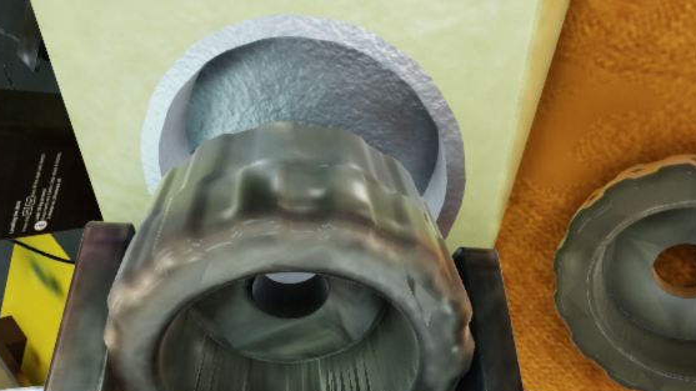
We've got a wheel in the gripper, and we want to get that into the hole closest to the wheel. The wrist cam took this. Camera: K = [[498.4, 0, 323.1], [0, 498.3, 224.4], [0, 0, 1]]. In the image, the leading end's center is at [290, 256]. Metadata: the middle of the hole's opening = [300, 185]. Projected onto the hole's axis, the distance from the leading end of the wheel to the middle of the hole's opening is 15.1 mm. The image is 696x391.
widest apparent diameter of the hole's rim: 290 px
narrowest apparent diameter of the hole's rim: 251 px
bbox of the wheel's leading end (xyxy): [141, 120, 432, 353]
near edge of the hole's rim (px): [336, 42]
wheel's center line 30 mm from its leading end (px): [291, 371]
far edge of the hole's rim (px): [273, 287]
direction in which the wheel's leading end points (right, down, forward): [-0.06, -0.56, 0.83]
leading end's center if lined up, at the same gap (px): [289, 223]
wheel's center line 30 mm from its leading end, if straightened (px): [261, 372]
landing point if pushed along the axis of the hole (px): [300, 216]
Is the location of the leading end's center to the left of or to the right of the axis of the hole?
right
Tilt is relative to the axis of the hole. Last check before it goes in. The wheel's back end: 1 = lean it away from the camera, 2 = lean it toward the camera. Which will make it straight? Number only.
1
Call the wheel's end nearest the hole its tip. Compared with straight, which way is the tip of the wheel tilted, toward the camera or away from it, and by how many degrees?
Away from the camera, 3°
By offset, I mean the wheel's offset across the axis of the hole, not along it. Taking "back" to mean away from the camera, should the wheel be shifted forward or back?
forward
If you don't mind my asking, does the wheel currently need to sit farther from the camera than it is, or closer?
closer
